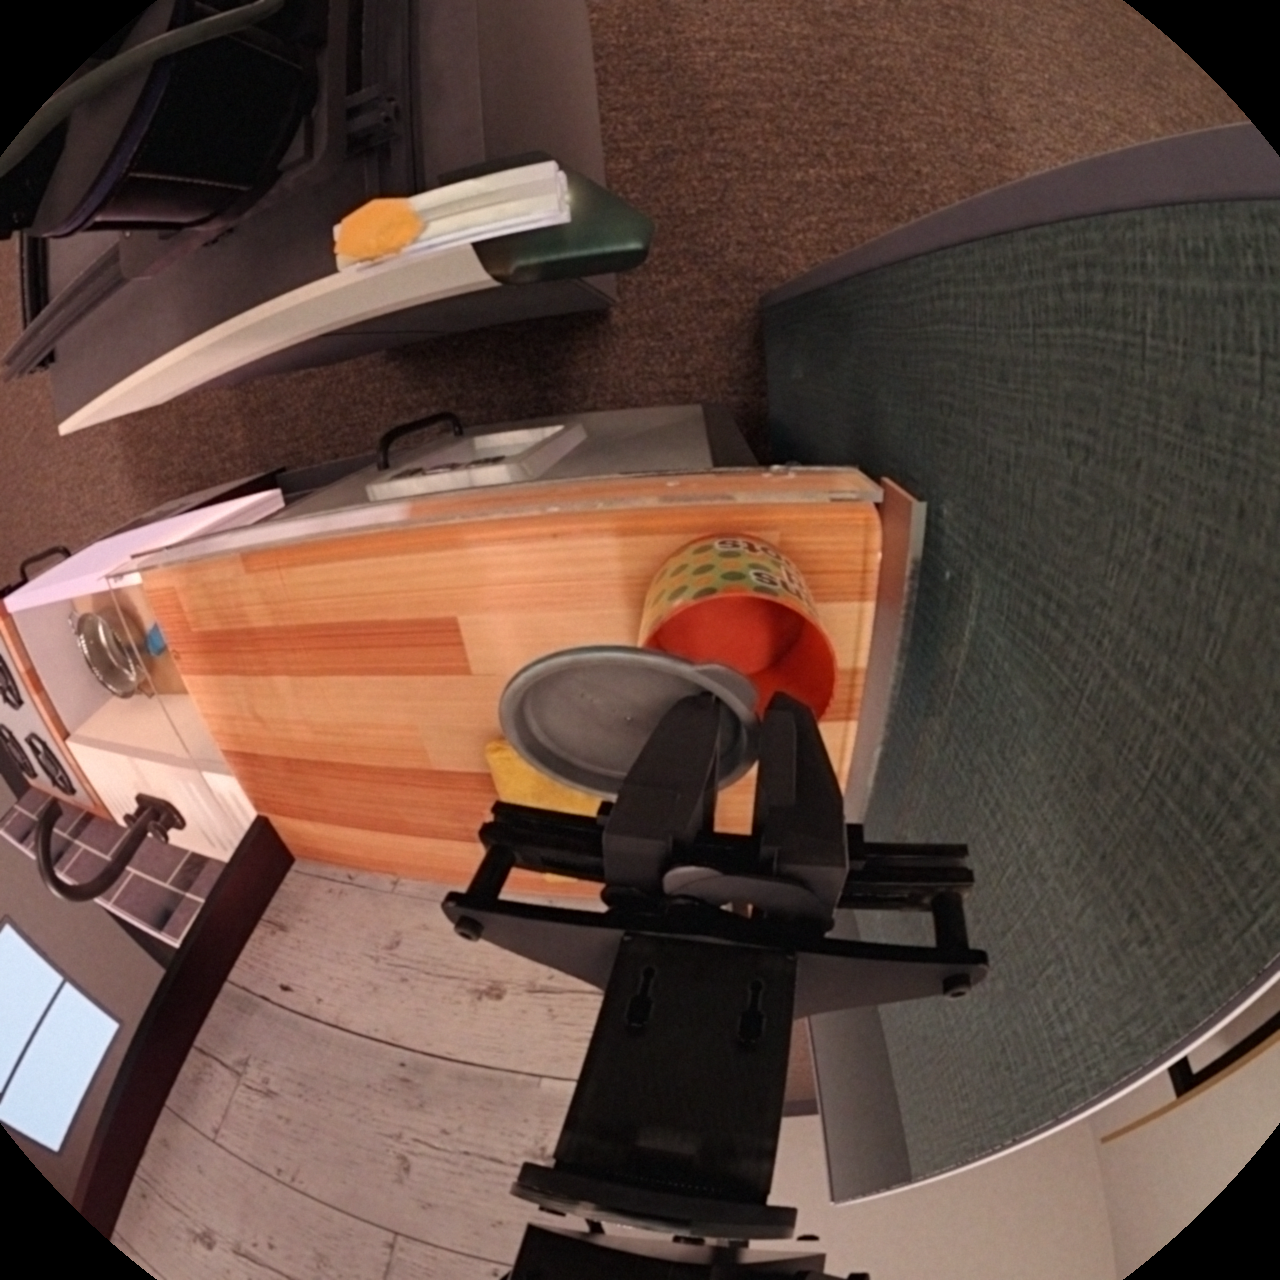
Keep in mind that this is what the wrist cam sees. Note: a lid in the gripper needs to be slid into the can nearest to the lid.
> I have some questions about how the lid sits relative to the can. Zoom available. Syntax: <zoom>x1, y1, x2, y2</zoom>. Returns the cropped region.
<zoom>260, 430, 990, 1160</zoom>
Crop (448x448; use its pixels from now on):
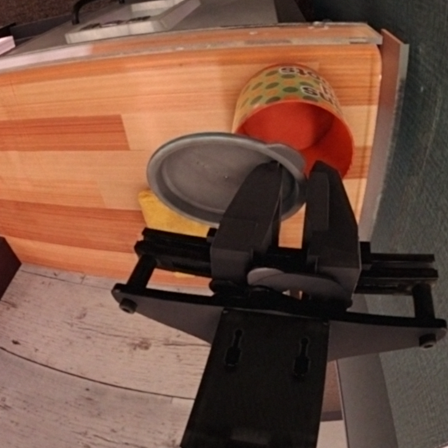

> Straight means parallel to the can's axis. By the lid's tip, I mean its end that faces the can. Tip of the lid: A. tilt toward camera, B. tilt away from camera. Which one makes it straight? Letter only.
B

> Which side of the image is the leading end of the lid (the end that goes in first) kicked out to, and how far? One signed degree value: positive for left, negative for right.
-2°

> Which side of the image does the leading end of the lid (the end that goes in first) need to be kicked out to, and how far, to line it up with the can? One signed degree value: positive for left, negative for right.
2°

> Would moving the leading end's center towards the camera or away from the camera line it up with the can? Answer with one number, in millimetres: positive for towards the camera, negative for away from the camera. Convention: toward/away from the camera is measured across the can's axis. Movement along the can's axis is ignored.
-9

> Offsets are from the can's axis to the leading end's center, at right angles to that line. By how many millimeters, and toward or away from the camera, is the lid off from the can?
9 mm toward the camera.

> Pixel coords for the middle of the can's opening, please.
[292, 157]

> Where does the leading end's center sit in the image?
[227, 178]

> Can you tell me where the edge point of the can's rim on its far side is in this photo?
[288, 204]

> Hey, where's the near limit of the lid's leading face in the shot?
[222, 132]

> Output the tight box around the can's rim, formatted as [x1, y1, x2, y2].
[230, 101, 352, 203]

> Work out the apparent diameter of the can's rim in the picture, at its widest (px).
122 px

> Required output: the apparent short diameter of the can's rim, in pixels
101 px

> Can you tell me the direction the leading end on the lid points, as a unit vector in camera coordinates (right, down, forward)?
[0.11, -0.71, 0.69]

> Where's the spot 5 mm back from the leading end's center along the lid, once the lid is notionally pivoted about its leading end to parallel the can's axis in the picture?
[226, 186]

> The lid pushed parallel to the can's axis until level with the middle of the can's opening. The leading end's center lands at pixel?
[234, 141]

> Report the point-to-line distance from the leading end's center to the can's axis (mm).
30 mm
